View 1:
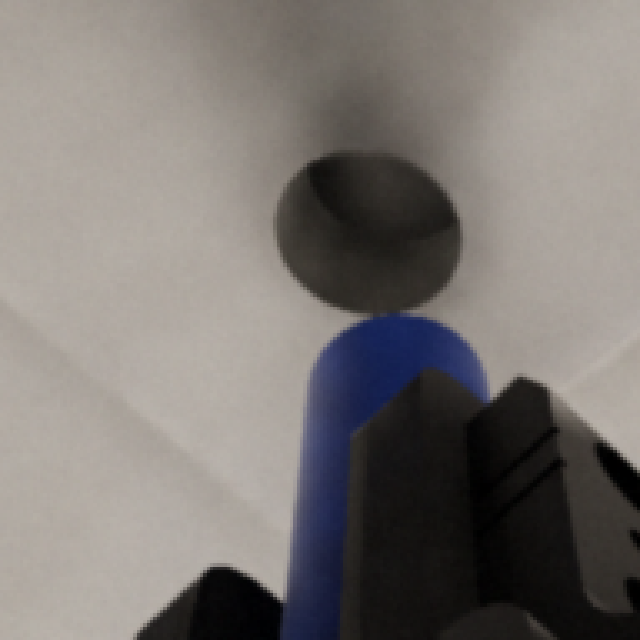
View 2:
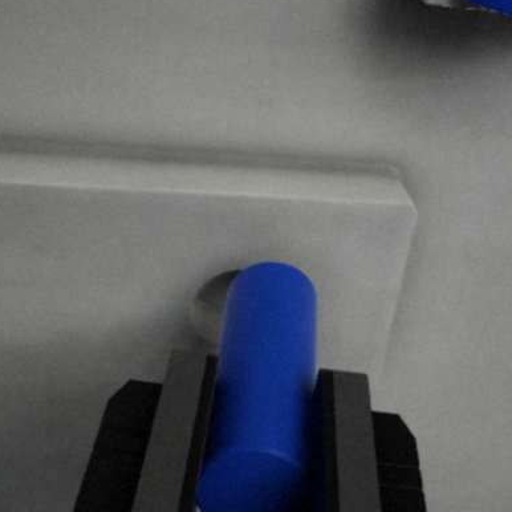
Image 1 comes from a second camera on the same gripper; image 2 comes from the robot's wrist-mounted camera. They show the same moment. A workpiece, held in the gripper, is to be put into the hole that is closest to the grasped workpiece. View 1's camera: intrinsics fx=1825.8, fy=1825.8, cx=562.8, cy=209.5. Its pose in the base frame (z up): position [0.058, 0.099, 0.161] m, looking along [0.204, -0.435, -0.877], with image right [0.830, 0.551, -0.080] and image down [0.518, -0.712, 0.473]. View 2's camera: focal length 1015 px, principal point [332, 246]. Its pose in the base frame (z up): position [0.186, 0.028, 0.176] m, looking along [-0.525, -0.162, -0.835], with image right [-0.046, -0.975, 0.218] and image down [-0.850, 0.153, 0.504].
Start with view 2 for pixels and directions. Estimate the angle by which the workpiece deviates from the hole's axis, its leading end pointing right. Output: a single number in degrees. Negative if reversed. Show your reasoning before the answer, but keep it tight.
Leading end at [272, 299]
30 mm back along its center line: [262, 405]
If it were straight, that would be at [306, 410]
The difference has a component of 41.4 px left
At about 6.76 px/mm, that's 41.4 / 6.76 = 6.1 mm
Its tail end leans asin(6.1 / 30) = 12° that way, so its leading end points right
So: 12
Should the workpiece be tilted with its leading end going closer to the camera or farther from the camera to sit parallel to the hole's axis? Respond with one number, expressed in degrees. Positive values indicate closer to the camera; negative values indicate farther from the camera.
5
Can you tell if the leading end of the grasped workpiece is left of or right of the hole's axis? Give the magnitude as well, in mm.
Right, 6.6 mm
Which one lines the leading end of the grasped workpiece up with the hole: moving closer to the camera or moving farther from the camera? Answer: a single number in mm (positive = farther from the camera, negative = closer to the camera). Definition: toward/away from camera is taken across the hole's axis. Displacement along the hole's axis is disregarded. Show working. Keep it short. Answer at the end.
View 2: leading end at [272, 299], hole at [236, 309]
View 1: leading end at [398, 395], hole at [367, 235]
Let g be the gap along the axis, d the offset away from view 2's camera, and s the offset to the right in view 2
s ≈ 6.6 mm
In view 2 it looks 0.0 mm out along the axis: 0.57 g + 0.82 d - 0.02 s = 0.0
In view 1 it looks 7.1 mm across the axis (right is positive): -0.99 d - 0.1 s = 7.1
Solving: g = 11.5 mm, d = -7.8 mm
So: 7.8
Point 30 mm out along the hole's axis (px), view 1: [298, 428]
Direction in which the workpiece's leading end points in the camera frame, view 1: [-0.09, -0.34, 0.94]
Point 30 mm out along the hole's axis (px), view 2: [262, 411]
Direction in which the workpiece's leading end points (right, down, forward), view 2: [0.00, -0.48, 0.88]
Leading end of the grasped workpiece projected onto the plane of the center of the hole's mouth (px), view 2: [261, 265]
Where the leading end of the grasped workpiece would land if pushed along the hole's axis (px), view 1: [418, 325]
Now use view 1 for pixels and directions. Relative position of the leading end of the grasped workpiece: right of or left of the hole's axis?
Right
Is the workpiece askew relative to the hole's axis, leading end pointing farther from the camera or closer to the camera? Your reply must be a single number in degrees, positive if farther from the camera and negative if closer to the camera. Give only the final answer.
11
